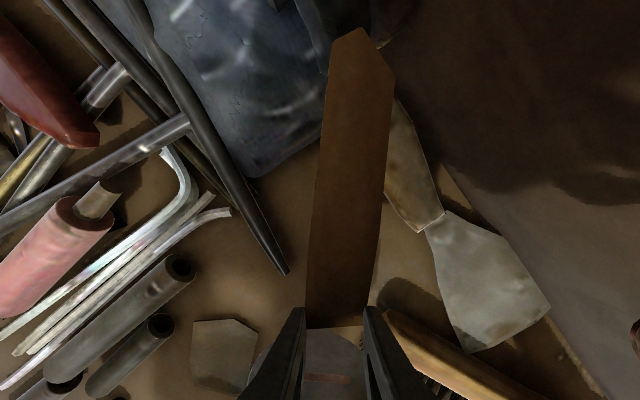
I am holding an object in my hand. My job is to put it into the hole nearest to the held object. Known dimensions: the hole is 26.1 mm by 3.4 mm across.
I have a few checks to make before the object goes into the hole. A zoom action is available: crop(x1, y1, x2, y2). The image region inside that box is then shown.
crop(170, 70, 500, 400)
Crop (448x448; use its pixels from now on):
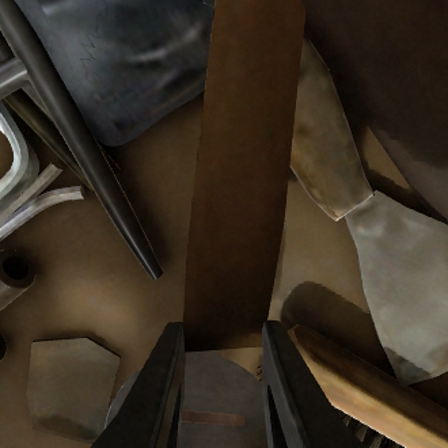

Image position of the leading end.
x=222, y=349

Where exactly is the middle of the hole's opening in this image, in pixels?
x=195, y=417

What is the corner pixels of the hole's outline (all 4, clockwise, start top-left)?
x=155, y=408, x=236, y=415, x=236, y=425, x=153, y=418

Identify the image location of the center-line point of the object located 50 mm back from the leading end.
x=236, y=212

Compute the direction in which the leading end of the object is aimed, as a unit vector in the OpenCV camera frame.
[-0.04, 0.88, 0.47]

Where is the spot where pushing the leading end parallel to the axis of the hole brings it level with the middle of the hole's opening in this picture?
x=216, y=414

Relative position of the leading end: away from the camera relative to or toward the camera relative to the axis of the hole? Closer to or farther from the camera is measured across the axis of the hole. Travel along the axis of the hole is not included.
away

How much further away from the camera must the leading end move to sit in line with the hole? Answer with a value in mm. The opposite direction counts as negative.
-1.9

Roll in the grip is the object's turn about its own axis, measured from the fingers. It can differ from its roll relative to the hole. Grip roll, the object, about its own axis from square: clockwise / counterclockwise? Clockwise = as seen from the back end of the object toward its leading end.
counterclockwise

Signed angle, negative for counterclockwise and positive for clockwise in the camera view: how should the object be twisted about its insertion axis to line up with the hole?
6°

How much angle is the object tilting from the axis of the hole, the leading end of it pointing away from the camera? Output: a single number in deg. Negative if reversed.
+15

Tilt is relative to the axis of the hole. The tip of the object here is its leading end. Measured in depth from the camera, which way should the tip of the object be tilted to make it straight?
Toward the camera
